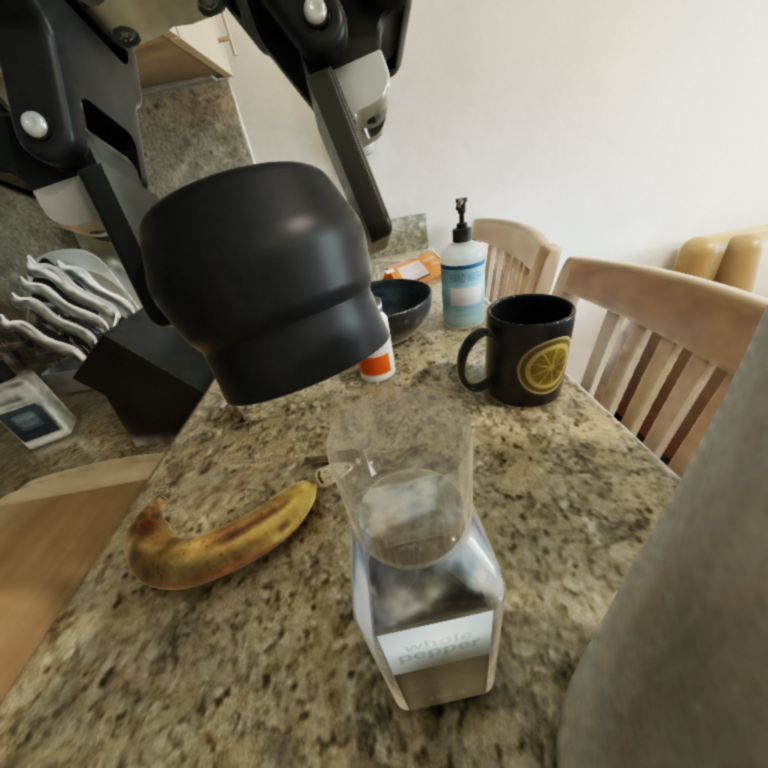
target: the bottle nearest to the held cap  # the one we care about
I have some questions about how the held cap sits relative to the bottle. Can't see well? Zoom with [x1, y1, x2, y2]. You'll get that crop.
[130, 180, 540, 590]
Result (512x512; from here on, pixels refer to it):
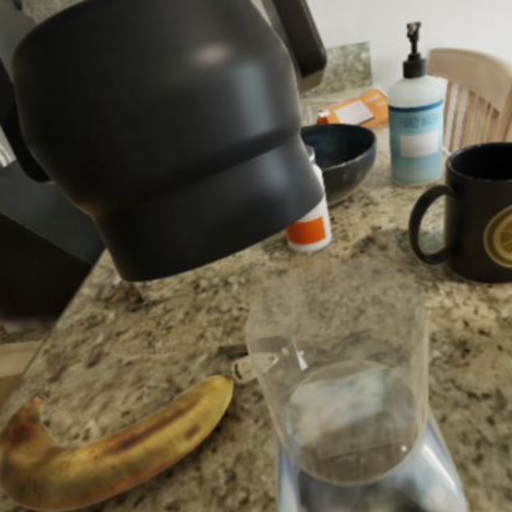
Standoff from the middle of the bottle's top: 22.4 mm
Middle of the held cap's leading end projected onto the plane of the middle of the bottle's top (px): (250, 303)
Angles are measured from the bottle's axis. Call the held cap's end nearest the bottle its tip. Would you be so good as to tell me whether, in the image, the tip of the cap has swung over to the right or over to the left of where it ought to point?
It has swung 8° over to the right.
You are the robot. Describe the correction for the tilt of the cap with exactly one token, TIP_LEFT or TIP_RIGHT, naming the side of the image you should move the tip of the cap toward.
TIP_LEFT
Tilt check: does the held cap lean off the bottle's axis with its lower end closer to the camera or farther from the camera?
Closer
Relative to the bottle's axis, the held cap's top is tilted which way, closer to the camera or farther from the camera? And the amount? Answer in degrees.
Farther, 15°
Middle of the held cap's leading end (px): (225, 228)
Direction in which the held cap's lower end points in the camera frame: [0.33, 0.88, 0.33]
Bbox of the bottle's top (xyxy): [246, 257, 425, 383]
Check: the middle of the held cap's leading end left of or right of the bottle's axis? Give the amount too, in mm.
Left, 19.6 mm
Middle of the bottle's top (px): (333, 309)
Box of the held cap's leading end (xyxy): [120, 188, 325, 283]
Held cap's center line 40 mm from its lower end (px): (140, 41)
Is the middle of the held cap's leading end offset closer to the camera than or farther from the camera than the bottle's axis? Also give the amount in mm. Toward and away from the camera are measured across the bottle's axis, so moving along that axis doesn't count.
Farther, 10.5 mm
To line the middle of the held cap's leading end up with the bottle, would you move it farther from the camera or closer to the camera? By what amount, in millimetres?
Closer, 10.5 mm
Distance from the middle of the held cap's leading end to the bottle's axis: 22.2 mm
